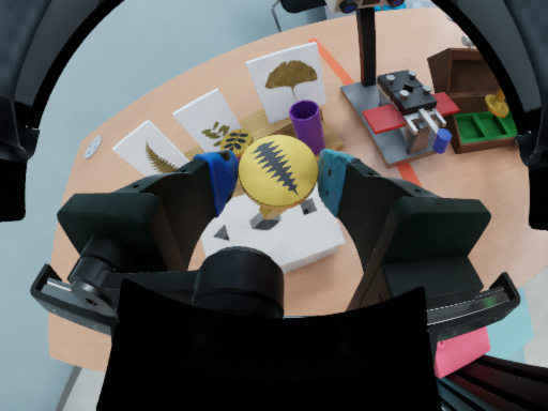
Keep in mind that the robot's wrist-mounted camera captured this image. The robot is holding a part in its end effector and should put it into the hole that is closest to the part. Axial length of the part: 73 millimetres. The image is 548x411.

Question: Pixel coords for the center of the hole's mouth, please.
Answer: [265, 220]
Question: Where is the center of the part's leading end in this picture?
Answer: [277, 210]
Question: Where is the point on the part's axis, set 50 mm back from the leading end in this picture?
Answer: [278, 185]
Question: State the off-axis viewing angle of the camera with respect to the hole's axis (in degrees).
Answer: 14°
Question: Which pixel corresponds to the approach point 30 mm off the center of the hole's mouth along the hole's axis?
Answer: [264, 211]
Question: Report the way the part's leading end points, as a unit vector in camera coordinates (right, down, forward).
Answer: [0.01, 0.30, 0.95]
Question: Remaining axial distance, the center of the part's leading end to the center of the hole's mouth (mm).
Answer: Hard to tell from nearly end-on: probably 14 to 37 mm. A side view would settle it.
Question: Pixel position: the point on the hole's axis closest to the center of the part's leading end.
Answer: [264, 209]
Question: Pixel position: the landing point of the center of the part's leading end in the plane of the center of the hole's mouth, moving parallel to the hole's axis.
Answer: [277, 220]
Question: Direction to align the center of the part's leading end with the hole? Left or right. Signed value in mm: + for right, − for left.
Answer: -11
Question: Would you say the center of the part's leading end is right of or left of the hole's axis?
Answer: right
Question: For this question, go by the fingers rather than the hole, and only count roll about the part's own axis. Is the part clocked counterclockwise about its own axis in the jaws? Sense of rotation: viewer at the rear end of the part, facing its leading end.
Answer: yes
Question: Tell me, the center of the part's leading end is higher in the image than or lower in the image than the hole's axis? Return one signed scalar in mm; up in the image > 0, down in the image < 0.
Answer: 0
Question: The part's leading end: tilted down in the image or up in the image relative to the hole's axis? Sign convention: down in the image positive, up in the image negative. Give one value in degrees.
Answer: 0
